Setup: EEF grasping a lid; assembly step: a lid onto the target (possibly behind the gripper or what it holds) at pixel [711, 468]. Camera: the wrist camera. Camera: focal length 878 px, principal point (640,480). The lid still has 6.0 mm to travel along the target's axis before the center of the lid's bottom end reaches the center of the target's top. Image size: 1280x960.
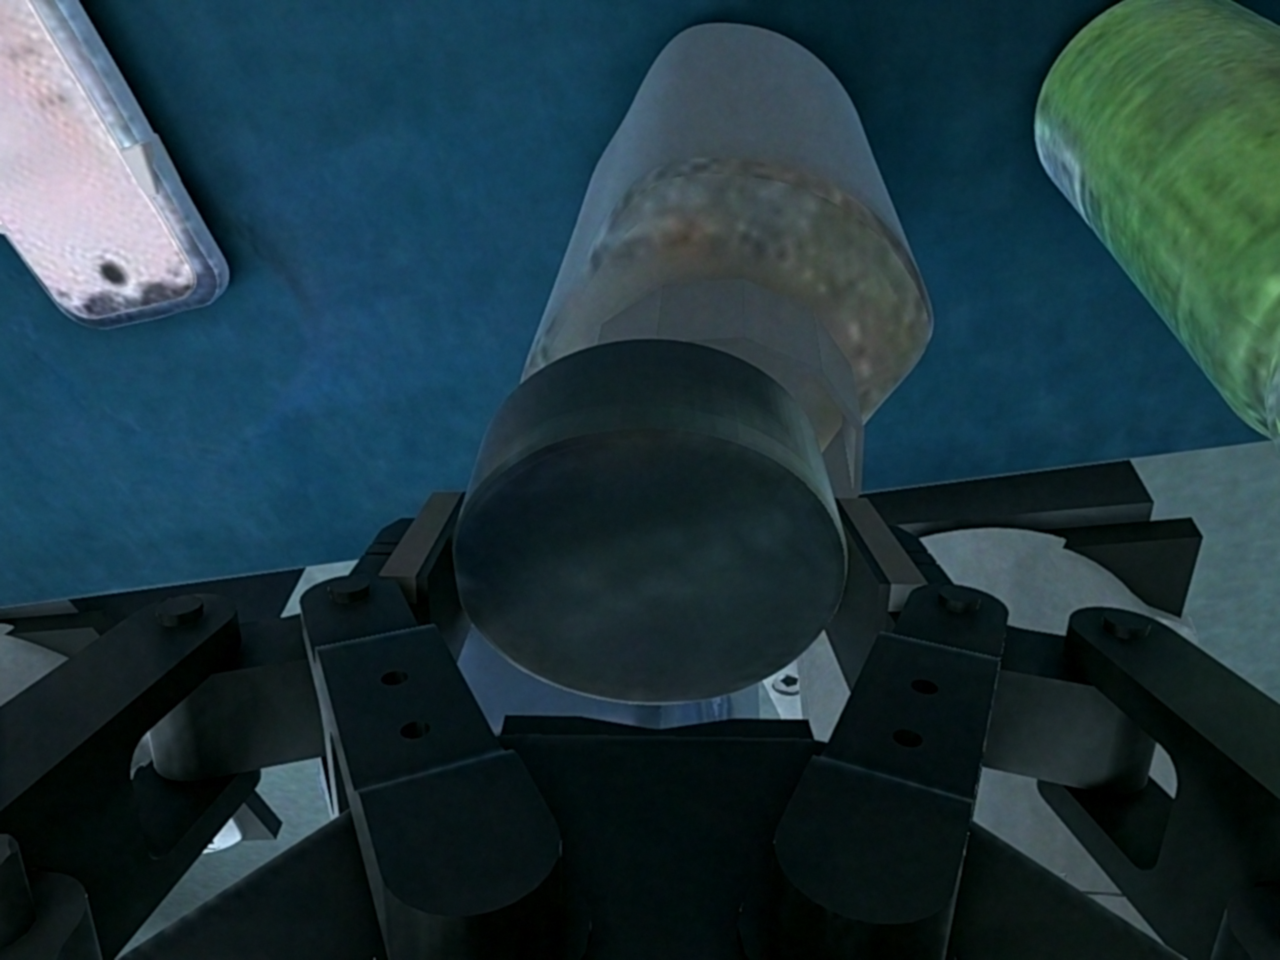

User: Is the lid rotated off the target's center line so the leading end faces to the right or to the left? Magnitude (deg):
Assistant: 4 deg left
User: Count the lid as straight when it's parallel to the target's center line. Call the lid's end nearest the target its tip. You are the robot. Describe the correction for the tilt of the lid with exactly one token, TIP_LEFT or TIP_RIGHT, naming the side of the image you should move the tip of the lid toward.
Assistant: TIP_RIGHT
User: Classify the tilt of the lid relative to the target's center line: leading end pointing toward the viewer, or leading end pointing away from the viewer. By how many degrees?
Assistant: 1 deg away
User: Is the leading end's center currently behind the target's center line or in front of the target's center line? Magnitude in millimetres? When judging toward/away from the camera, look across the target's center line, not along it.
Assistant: 0.6 mm behind
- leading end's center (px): (650,488)
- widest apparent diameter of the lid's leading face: 346 px
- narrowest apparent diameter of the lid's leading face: 268 px
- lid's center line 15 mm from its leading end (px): (650,546)
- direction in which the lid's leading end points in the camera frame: [0.01, -0.63, 0.78]
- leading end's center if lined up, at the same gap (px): (711,490)
